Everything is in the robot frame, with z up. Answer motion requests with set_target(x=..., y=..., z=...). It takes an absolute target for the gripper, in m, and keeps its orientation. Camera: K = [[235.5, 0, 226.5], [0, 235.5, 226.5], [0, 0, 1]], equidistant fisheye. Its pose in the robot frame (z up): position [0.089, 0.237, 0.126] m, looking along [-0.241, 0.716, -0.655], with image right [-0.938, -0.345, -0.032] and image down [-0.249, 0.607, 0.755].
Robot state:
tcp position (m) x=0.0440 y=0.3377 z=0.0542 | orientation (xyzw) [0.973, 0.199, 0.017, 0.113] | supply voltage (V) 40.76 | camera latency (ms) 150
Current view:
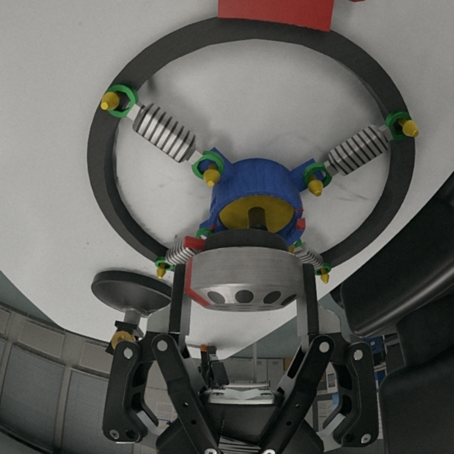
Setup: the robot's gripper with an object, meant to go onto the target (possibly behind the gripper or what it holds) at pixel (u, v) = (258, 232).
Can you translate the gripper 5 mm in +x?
set_target(x=0.0490, y=0.3377, z=0.0542)

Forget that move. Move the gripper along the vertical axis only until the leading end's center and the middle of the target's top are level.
set_target(x=0.0440, y=0.3377, z=0.0430)
